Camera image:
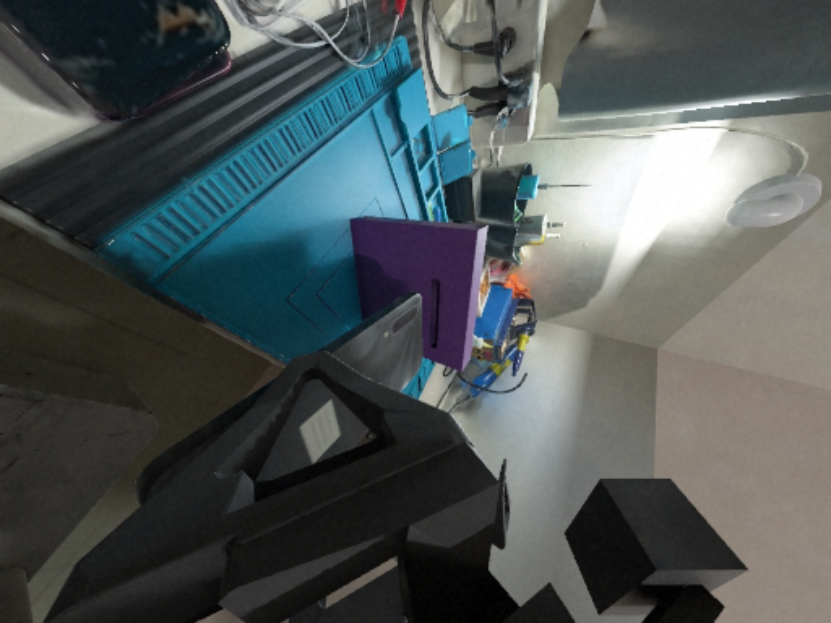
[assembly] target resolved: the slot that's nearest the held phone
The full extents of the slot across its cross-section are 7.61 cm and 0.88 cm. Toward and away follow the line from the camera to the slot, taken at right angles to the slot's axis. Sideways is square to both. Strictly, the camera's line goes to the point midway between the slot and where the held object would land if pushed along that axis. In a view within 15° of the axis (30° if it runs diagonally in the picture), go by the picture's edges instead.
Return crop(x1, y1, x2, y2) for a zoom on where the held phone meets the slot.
crop(170, 220, 520, 570)
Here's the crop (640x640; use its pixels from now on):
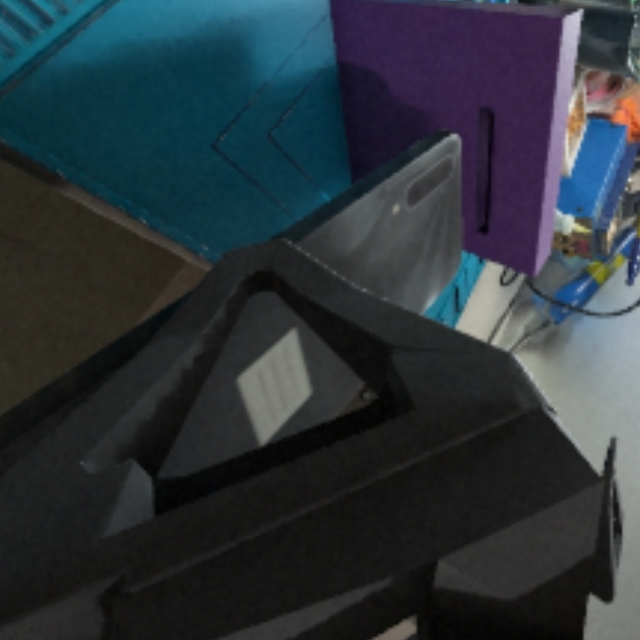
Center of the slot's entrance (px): (483, 175)
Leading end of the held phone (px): (456, 201)
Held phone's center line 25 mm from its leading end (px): (425, 229)
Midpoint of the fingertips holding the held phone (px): (288, 352)
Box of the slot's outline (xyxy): [474, 105, 494, 236]
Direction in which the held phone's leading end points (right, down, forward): [0.51, -0.41, 0.75]
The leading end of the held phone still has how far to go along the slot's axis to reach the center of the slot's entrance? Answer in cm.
Unclear from this far: roughly 2.60 to 5.00 cm. A closer look would help.
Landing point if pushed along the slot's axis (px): (493, 167)
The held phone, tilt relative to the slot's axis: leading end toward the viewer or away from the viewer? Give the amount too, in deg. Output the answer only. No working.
0 degrees
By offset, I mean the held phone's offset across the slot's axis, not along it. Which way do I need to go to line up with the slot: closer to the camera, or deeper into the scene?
Deeper into the scene.
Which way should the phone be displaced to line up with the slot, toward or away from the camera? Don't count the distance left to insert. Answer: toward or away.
away
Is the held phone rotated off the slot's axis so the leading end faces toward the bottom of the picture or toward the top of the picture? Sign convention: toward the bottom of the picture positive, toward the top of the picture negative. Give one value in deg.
0
